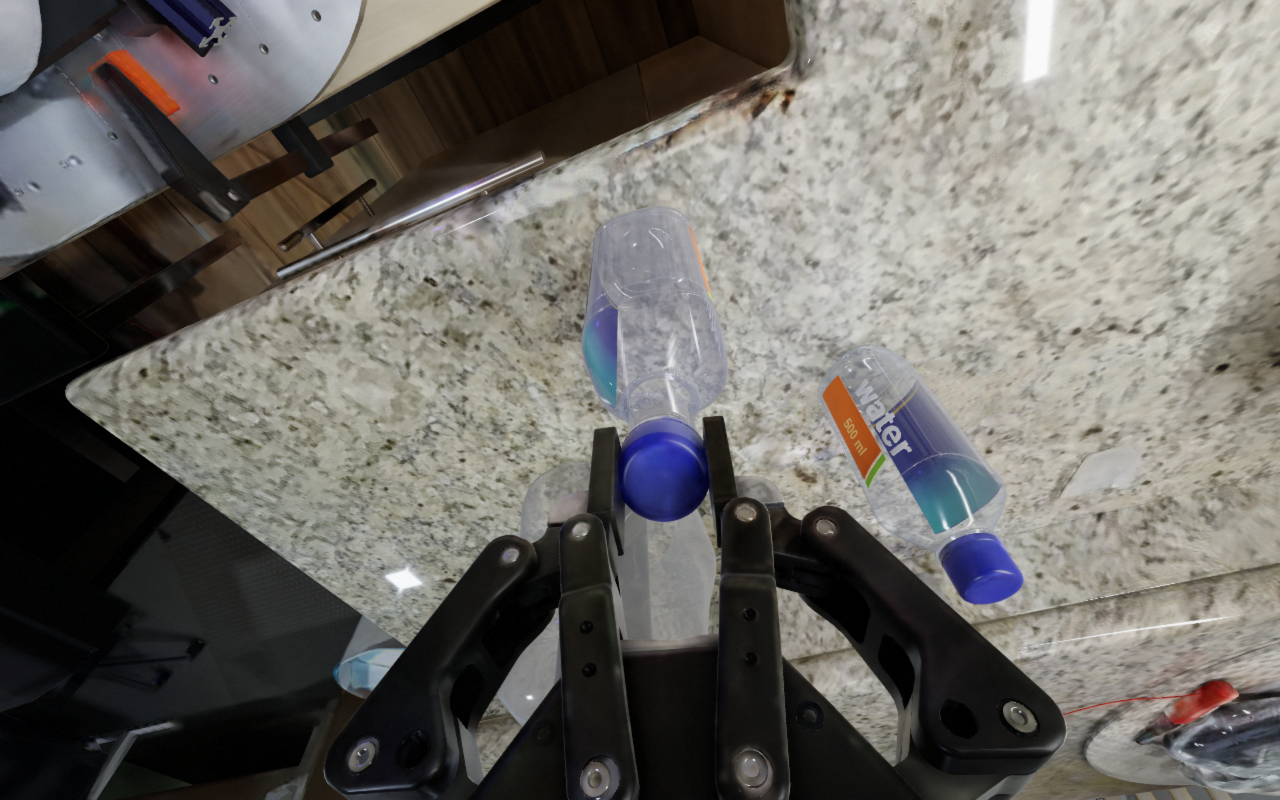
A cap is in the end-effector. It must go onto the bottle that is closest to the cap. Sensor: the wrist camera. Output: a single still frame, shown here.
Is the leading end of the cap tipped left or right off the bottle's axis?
right

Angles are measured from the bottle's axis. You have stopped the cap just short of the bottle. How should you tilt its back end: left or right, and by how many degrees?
Right, 2°

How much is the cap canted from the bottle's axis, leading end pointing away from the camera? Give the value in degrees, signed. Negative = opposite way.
27

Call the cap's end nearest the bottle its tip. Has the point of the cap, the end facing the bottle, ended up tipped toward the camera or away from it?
Away from it

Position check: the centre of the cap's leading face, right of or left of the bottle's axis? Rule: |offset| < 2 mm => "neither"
neither

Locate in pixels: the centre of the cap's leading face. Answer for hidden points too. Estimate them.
[663, 457]

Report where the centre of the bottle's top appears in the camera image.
[662, 437]

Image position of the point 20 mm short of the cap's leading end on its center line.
[662, 477]

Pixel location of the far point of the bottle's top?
[665, 461]

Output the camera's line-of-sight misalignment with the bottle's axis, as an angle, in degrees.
42°

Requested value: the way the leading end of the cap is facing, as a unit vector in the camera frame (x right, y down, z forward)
[0.05, -0.20, 0.98]

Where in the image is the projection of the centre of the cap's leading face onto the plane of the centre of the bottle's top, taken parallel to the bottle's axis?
[661, 436]
